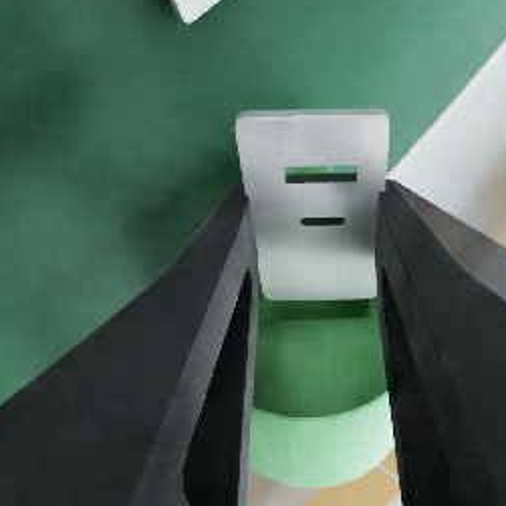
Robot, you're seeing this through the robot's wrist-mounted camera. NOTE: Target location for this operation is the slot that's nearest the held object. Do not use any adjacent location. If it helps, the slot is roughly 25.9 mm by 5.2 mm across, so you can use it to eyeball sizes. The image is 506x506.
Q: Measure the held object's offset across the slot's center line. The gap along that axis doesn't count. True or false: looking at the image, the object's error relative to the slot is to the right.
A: True
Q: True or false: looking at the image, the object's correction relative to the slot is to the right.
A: False
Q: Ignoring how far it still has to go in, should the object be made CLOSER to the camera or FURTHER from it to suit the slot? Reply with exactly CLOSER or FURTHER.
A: CLOSER
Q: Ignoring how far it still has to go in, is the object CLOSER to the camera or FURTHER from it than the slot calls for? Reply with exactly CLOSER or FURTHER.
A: FURTHER
